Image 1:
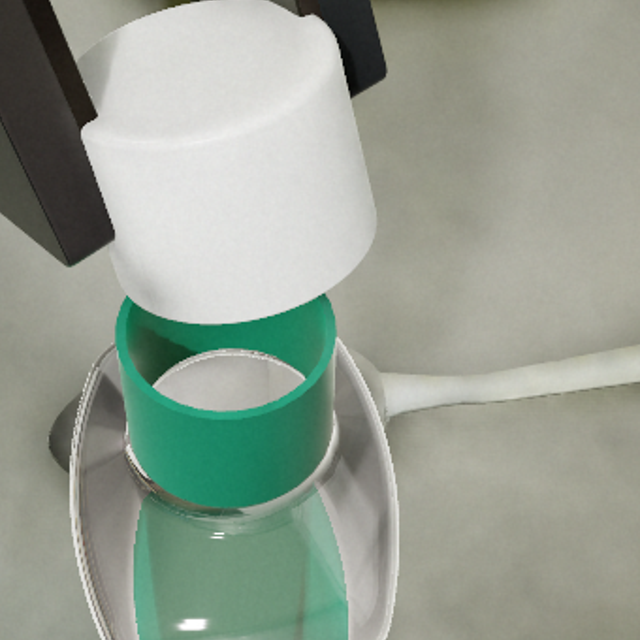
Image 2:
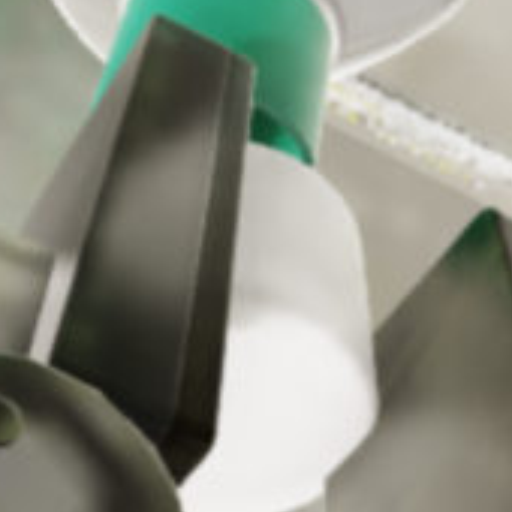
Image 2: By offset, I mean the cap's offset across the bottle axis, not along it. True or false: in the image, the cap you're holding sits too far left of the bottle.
False

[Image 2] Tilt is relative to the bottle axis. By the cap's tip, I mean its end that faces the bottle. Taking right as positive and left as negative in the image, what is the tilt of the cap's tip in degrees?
-5°

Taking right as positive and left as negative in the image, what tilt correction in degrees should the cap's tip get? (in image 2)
5°

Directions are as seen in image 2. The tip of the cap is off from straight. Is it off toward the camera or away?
away
